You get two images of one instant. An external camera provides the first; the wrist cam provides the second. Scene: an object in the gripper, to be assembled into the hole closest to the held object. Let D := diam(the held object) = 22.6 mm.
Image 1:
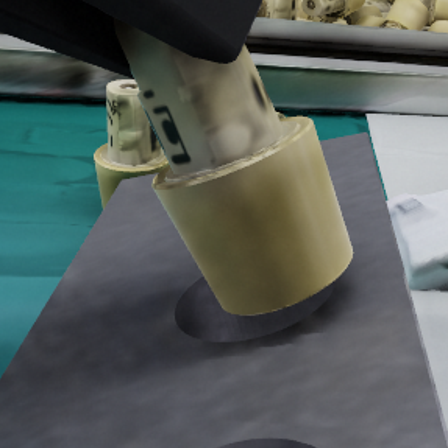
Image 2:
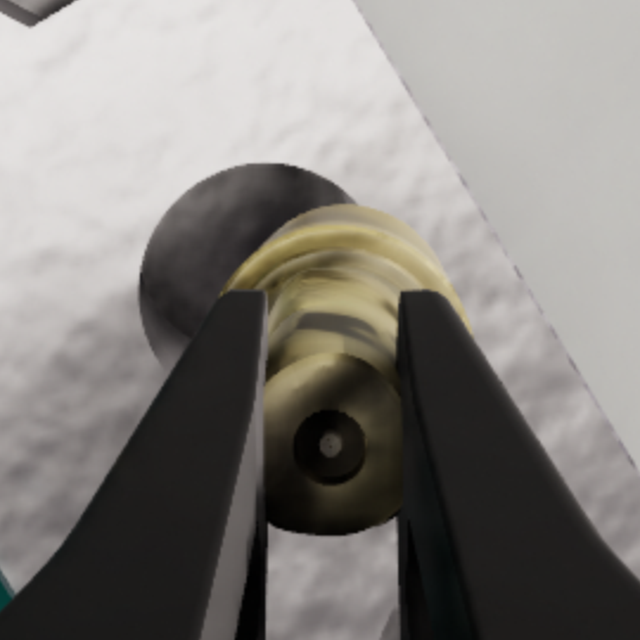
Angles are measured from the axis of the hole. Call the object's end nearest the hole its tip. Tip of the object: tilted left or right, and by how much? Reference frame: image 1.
Right by 8°
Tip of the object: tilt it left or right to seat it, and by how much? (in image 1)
Left by 8°
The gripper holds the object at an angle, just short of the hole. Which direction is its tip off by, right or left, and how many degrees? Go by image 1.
Right, 8 degrees
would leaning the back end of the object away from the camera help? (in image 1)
no
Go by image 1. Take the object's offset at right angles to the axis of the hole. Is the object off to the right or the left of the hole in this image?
The right
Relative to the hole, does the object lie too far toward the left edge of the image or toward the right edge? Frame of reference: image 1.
It lies too far toward the right edge.
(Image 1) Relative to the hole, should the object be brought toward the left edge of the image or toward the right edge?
It should be brought toward the left edge.
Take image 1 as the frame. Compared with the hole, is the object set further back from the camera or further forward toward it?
Further forward
